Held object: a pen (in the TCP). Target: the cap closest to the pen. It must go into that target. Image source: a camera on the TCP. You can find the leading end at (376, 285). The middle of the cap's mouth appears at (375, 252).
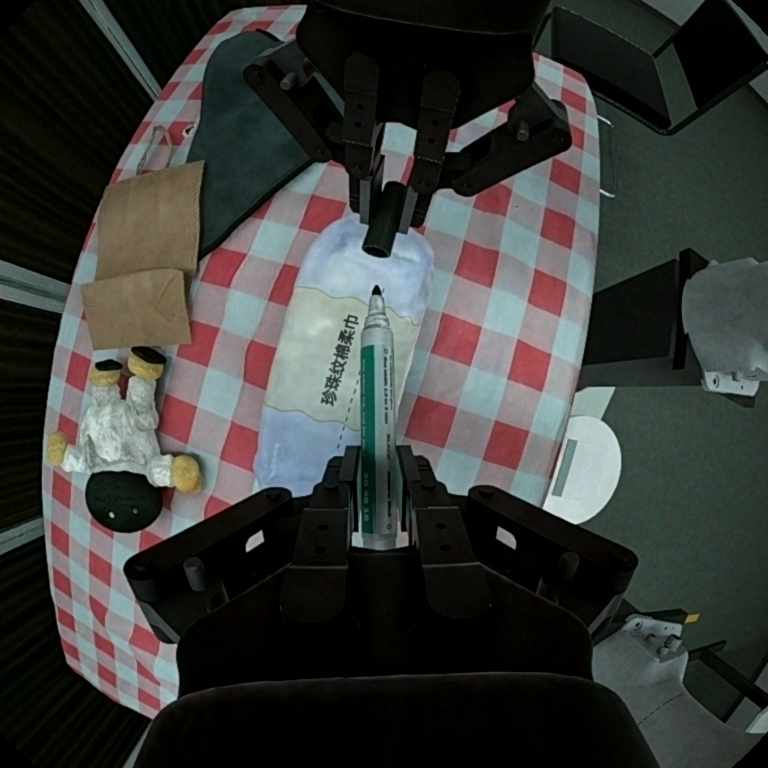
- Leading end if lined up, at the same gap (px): (365, 285)
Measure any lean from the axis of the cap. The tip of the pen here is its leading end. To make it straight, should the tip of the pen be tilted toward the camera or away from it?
The tip should be tilted 15.7° toward the camera.
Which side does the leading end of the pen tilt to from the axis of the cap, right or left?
Left
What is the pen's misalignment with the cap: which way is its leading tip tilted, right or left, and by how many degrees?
Left, 14.0 degrees
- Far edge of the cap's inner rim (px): (374, 255)
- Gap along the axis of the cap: 20 mm
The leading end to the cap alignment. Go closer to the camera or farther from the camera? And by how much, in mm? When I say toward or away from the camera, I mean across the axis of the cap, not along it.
Farther, 5 mm
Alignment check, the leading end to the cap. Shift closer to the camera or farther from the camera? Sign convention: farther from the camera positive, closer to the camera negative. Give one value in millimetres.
5
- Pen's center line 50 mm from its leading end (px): (377, 380)
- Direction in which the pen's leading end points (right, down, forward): [-0.02, -0.97, 0.25]
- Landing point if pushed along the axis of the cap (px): (386, 251)
